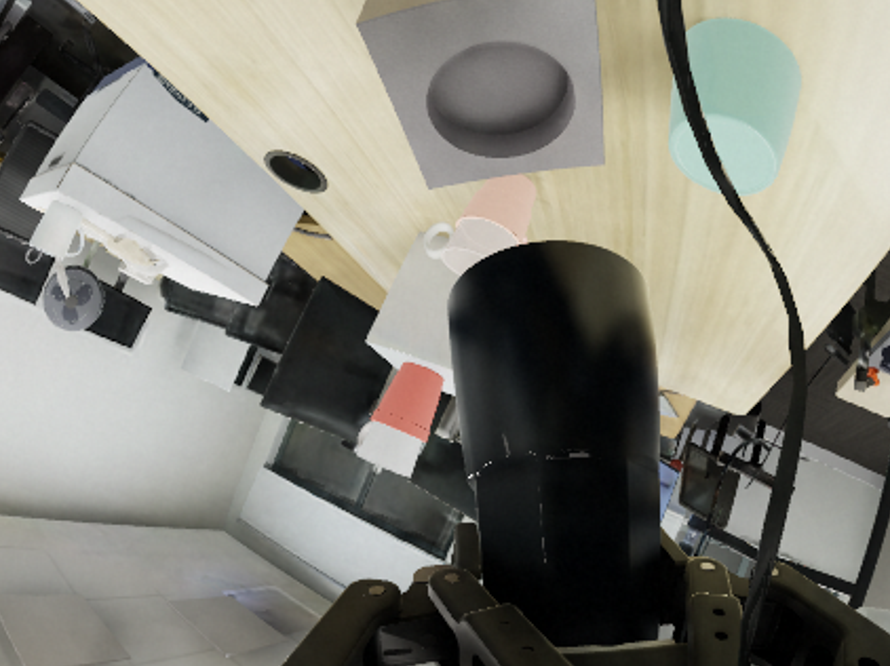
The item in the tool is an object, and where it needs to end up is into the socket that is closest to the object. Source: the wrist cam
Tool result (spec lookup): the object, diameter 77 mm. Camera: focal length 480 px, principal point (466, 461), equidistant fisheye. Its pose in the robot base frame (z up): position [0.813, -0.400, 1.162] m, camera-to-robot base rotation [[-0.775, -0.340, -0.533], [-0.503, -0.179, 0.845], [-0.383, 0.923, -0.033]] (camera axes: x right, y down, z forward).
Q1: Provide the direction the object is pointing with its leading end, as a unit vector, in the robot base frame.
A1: [0.18, 0.42, -0.89]
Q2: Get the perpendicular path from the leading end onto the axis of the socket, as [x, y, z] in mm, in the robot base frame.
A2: [13.2, -2.0, 2.0]
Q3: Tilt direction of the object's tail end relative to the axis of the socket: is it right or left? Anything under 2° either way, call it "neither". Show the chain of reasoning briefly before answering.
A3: Leading end at (548, 306)
50 mm back along its center line: (560, 428)
If it were straight, that would be at (562, 428)
The difference has a component of 1.9 px left
At about 2.93 px/mm, that's 1.9 / 2.93 = 0.6 mm
Its tail end leans asin(0.6 / 50) = 1° that way, so its leading end points right
So: neither
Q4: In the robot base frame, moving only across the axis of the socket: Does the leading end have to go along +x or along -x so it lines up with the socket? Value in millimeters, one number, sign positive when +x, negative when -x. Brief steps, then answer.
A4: Move right ≈ -8.0 mm, along [-0.64, -0.63, -0.44]
Move farther from the camera ≈ -10.8 mm, along [-0.74, 0.65, 0.15]
x: -8.0 × -0.64 + -10.8 × -0.74 = 13.1 mm
So: +13.1
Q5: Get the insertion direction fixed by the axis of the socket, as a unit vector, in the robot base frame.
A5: [0.19, 0.42, -0.89]
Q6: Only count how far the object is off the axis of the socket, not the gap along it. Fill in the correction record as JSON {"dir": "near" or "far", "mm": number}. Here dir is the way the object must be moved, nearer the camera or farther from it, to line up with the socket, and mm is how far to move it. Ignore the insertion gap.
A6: {"dir": "near", "mm": 10.8}
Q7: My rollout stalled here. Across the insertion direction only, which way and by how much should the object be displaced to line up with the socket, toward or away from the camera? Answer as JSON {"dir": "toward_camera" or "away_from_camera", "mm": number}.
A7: {"dir": "toward_camera", "mm": 10.8}
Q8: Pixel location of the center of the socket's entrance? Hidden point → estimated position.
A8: (501, 103)
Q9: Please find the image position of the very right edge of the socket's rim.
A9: (575, 96)
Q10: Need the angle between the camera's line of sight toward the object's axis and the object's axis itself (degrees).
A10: 56°
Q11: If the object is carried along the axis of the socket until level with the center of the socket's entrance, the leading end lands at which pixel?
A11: (519, 117)
